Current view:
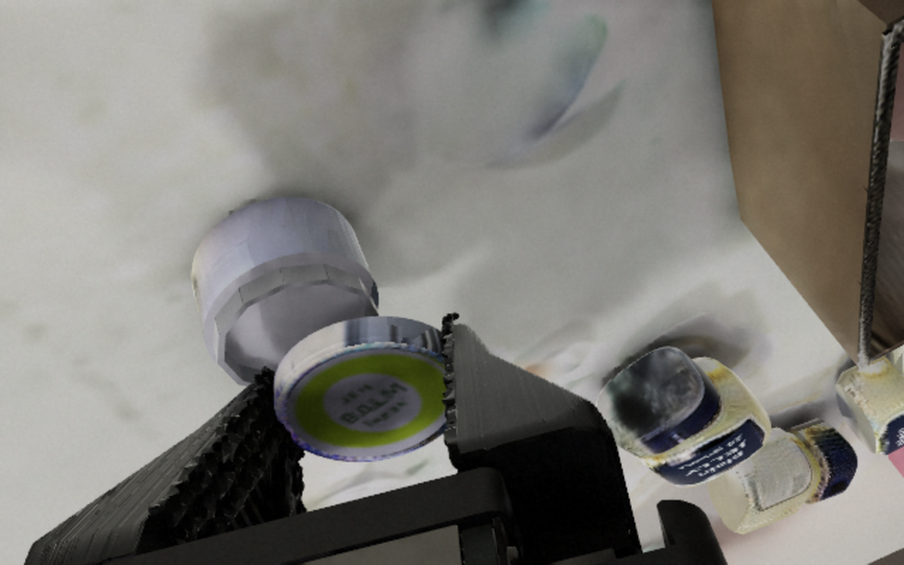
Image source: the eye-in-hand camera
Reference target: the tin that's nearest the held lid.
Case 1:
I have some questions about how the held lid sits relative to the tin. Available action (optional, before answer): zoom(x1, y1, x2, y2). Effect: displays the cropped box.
zoom(100, 130, 530, 560)
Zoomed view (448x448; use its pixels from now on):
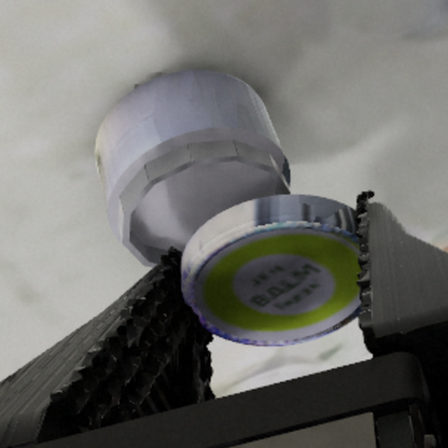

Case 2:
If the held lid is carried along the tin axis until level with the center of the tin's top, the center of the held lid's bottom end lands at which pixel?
(265, 219)

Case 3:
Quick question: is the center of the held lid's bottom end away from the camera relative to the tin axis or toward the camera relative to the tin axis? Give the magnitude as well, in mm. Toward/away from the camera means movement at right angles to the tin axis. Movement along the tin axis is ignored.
6.4 mm away

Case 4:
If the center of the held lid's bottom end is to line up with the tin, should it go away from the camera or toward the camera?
toward

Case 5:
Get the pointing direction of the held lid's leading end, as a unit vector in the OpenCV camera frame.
[-0.13, -0.71, 0.69]

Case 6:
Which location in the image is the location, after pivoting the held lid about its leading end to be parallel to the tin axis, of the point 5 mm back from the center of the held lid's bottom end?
(288, 281)

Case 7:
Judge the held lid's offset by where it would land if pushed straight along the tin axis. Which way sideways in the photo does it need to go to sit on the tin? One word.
left

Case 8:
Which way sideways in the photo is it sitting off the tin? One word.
right

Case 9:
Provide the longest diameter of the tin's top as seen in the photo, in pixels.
172

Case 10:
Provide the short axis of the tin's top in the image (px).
108

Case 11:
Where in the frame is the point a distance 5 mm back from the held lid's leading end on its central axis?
(283, 282)

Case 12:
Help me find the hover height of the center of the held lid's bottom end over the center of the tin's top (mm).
12.2

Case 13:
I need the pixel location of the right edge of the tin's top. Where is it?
(290, 190)

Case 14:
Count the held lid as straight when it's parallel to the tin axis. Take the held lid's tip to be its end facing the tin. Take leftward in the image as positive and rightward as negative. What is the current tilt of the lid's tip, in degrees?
-11.6°

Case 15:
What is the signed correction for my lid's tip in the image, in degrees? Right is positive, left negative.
-11.6°

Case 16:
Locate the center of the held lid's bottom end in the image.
(281, 262)

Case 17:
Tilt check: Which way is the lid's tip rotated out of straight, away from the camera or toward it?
The tip is rotated 2.9° away from the camera.

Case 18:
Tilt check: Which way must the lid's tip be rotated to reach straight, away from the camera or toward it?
The tip must be rotated 2.9° toward the camera.

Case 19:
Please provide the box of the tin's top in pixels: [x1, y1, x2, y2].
[122, 157, 289, 273]
